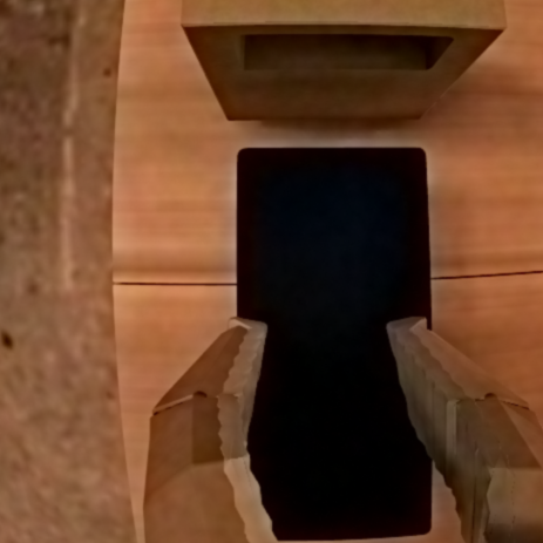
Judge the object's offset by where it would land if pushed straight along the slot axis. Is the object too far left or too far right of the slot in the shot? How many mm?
Left, 3.9 mm
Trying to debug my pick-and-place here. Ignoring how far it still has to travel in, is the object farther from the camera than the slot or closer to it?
Farther
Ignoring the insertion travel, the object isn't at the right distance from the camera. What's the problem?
It's too far from the camera.
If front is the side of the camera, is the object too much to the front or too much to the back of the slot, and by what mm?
Too much to the back, 28.9 mm.
